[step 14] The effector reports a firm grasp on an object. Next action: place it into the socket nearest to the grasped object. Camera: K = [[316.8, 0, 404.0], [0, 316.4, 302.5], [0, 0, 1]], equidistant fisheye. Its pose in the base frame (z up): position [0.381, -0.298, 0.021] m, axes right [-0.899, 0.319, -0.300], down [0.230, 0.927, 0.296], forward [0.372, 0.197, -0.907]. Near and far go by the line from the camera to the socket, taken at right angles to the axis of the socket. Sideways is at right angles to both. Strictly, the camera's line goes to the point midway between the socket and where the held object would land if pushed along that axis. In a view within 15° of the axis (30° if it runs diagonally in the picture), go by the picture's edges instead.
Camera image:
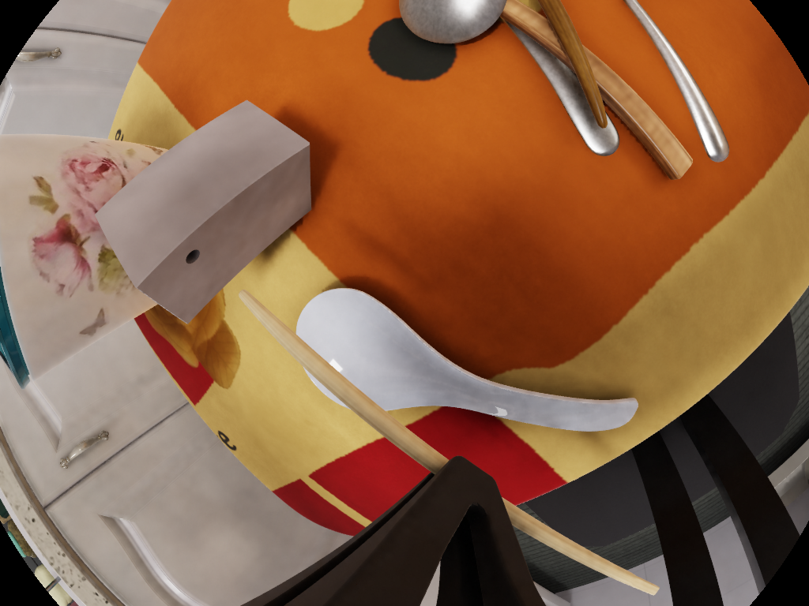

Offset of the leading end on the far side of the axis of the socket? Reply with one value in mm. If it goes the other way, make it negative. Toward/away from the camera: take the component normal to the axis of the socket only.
-3
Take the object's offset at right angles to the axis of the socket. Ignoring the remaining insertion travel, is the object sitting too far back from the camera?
No.
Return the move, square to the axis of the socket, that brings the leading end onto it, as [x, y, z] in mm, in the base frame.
[3.7, 2.4, 0.7]
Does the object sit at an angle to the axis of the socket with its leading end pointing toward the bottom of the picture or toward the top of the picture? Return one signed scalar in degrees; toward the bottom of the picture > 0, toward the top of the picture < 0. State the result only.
0.1
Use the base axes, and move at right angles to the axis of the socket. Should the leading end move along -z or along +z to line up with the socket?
+z
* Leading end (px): (241, 292)
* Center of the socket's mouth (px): (192, 256)
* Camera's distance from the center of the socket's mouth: 10.1 cm
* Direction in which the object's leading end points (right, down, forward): [-0.76, -0.65, 0.04]
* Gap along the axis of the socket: 22 mm
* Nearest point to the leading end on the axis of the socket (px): (235, 304)
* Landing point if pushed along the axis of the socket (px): (198, 244)
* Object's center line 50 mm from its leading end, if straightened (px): (382, 422)
